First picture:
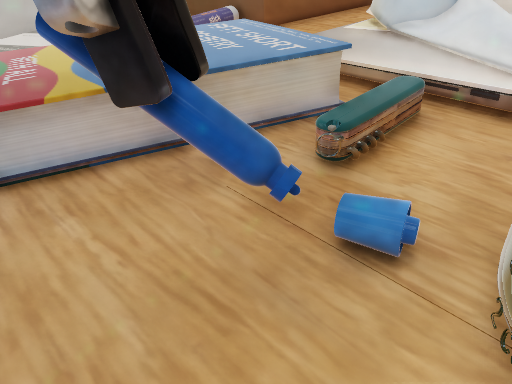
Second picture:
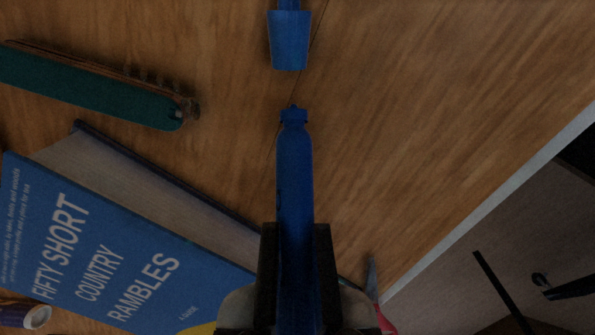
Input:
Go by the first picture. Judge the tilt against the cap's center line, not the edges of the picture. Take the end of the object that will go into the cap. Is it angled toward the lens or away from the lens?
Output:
Away from the lens
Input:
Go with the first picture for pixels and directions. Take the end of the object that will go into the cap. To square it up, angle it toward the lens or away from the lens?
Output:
Toward the lens
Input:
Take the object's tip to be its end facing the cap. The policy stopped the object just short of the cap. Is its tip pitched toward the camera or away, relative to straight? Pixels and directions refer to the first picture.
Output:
Its tip is pitched away from the camera.
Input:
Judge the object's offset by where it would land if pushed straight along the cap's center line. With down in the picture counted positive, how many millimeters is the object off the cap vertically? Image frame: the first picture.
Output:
-4.0 mm
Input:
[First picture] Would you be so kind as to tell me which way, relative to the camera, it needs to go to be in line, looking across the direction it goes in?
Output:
Away from the camera
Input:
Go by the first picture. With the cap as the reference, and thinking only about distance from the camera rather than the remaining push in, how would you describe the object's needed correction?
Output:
Further from the camera
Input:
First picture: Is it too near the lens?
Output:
Yes
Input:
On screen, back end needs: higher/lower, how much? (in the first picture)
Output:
Lower, 24°
